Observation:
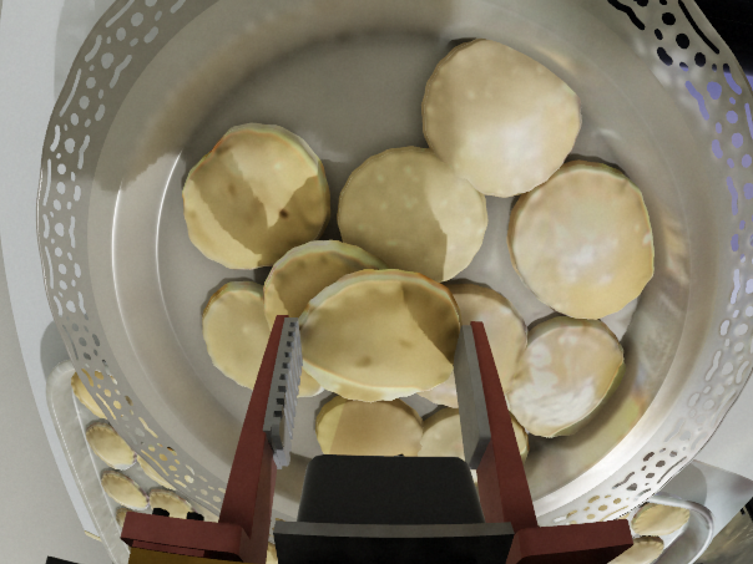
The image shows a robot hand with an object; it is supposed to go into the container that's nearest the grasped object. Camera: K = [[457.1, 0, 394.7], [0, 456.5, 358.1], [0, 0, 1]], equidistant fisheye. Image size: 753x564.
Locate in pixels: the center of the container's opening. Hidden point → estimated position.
[378, 326]

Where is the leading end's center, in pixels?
[377, 341]

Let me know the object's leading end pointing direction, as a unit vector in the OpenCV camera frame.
[-0.04, -0.56, 0.83]

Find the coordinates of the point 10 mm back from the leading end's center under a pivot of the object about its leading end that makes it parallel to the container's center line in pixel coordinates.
[373, 357]

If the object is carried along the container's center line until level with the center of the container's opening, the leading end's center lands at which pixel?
[379, 331]

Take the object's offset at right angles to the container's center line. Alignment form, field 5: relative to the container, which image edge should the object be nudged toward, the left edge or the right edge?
Left edge

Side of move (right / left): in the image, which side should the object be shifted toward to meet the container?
Left

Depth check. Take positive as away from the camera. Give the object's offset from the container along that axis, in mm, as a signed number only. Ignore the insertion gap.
+1.4

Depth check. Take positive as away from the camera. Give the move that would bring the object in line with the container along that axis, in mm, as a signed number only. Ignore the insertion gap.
-1.4

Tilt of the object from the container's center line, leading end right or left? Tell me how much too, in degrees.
7.6° left

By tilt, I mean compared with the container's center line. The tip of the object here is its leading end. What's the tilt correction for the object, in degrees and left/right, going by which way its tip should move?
7.6° right
